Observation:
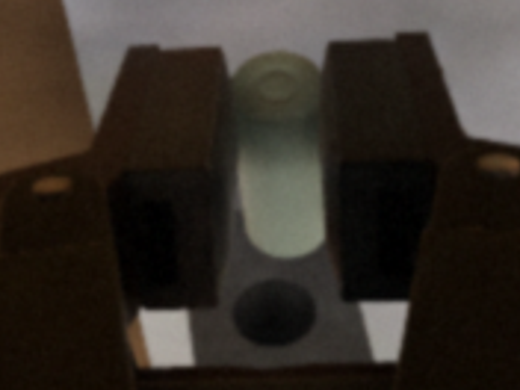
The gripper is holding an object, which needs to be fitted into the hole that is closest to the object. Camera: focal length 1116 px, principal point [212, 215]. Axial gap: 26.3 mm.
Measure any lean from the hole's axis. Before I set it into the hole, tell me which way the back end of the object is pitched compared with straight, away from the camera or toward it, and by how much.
Toward the camera by 7.9°
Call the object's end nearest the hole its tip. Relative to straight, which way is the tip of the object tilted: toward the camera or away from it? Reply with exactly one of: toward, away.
away
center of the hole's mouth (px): [274, 312]
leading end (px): [287, 223]
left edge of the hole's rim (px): [232, 315]
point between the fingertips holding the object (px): [277, 102]
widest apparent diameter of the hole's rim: 84 px
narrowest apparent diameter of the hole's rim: 68 px
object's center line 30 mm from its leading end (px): [279, 120]
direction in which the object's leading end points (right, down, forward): [0.10, 0.55, 0.83]
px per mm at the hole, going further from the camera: 4.1
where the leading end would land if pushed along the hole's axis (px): [293, 310]
